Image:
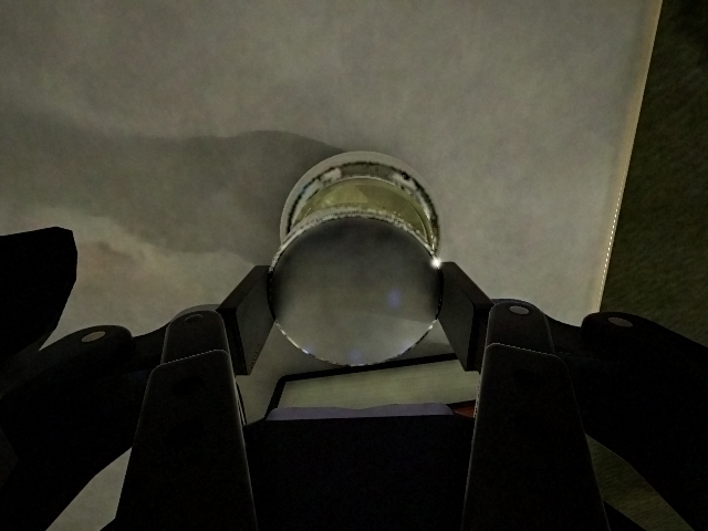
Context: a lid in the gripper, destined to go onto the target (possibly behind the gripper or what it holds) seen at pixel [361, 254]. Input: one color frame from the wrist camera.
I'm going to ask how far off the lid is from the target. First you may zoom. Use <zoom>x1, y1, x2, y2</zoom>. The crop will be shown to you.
<zoom>190, 130, 480, 420</zoom>
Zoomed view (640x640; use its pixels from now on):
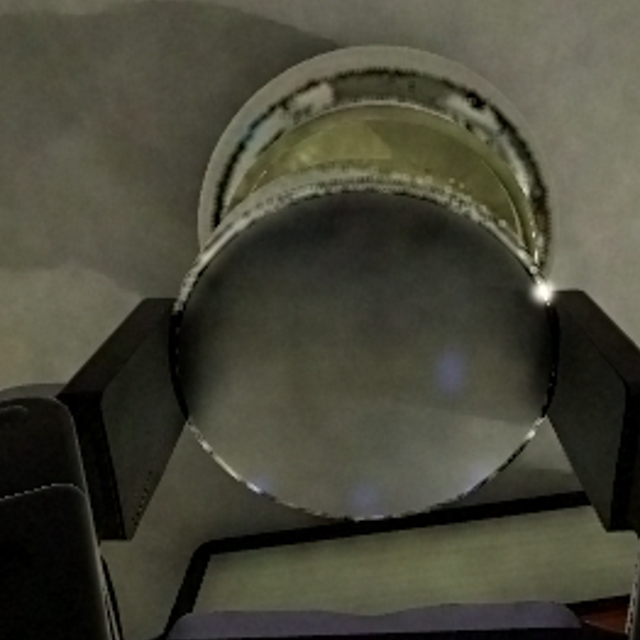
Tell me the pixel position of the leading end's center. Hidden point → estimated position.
(364,334)
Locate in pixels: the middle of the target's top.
(378,272)
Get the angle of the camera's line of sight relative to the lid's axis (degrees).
28°
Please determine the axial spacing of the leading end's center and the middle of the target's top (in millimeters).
10.7 mm
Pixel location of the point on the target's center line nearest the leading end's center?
(378,291)
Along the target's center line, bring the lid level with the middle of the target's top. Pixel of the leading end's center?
(365,312)
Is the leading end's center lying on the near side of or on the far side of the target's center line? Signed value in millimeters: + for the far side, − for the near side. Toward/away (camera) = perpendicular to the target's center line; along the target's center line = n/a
8.2
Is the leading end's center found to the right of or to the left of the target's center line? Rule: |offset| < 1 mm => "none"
Left
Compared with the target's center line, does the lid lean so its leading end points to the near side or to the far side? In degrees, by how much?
Near side, 5°
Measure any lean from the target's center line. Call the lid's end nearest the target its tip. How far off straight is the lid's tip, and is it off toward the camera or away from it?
5°, toward the camera
